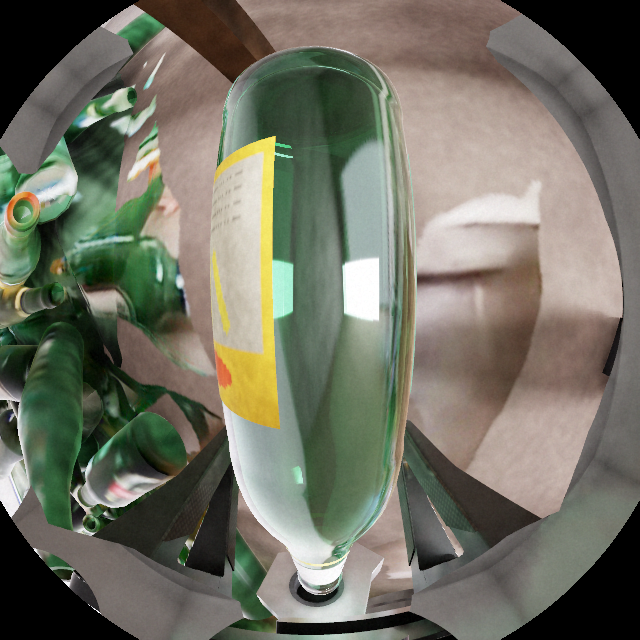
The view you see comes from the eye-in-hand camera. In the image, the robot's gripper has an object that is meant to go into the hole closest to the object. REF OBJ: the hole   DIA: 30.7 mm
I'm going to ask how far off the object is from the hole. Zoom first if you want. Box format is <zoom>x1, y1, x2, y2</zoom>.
<zoom>240, 480, 390, 630</zoom>
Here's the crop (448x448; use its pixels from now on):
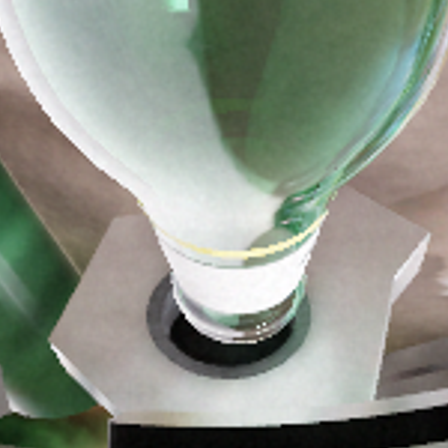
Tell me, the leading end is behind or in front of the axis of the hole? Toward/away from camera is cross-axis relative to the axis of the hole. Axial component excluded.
behind
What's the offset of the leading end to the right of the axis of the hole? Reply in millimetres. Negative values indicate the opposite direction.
3
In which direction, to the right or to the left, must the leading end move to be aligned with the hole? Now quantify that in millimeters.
left, 3 mm
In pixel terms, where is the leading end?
(239, 301)
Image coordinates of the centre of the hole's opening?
(228, 314)
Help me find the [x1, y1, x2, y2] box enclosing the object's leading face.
[183, 259, 296, 345]
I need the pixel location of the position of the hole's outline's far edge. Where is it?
(226, 264)
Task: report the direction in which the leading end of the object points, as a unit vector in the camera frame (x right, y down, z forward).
[0.01, 0.99, 0.13]
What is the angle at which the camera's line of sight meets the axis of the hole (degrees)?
23 deg
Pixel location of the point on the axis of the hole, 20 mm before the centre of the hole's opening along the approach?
(226, 283)
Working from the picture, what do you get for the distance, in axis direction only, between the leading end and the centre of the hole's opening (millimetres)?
1 mm
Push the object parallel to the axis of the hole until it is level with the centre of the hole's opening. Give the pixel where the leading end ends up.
(239, 302)
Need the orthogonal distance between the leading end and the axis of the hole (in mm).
4 mm
